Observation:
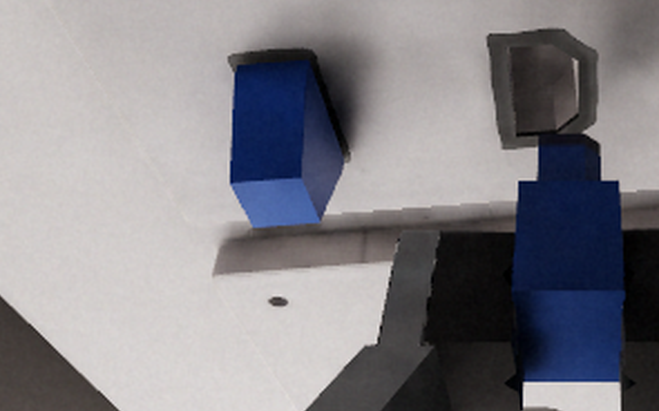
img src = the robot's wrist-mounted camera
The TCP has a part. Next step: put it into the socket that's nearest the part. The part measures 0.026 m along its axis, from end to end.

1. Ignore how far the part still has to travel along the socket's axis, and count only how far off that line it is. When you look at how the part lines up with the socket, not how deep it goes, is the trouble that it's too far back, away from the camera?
Yes
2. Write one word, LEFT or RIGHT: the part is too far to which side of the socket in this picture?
RIGHT
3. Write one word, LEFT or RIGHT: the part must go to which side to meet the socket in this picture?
LEFT
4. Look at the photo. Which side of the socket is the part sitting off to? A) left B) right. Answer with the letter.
B
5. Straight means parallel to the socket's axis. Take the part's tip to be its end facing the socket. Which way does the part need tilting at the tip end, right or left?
Left
